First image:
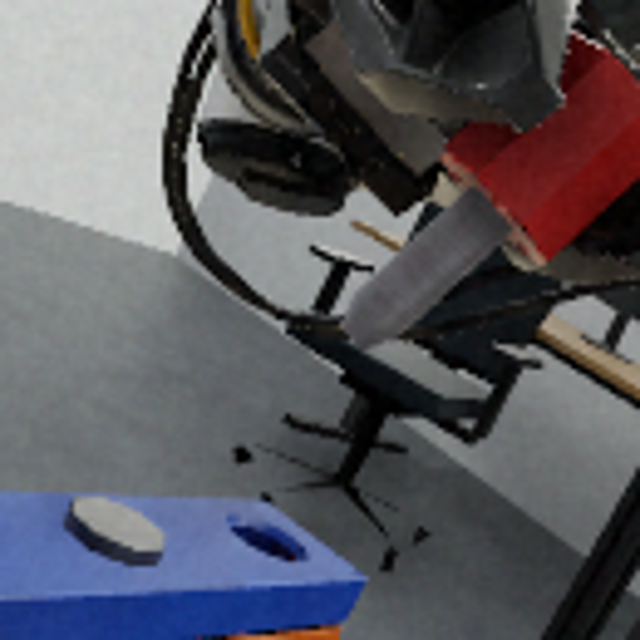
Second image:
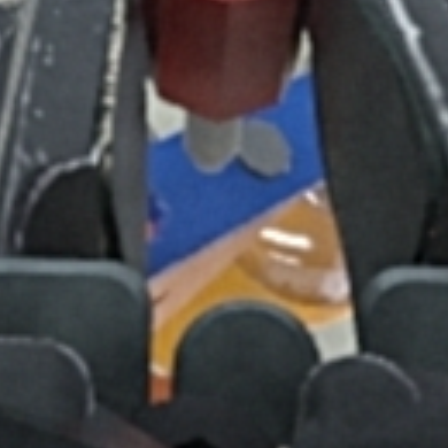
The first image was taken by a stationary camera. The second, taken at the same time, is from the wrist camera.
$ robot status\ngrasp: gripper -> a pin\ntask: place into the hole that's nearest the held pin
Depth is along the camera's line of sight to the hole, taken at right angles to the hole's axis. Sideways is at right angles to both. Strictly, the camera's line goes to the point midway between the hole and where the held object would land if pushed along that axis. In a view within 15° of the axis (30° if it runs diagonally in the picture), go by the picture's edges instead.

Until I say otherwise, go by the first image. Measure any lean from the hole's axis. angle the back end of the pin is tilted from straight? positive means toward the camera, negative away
-7°
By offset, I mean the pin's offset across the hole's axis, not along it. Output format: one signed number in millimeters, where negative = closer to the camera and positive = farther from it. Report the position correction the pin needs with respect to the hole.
-3.3
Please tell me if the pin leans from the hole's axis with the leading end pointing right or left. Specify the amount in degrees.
Left, 21°
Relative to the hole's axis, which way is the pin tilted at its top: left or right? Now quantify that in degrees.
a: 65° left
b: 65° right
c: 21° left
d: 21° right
d
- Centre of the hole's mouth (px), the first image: [267, 538]
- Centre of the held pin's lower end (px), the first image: [351, 338]
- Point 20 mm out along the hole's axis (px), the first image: [344, 384]
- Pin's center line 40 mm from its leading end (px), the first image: [607, 102]
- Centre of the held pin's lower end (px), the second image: [209, 158]
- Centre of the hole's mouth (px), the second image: [139, 212]
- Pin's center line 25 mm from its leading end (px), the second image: [219, 37]
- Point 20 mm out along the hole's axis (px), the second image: [193, 149]
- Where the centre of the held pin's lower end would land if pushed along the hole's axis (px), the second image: [139, 236]
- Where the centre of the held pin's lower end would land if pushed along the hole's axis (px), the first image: [258, 523]
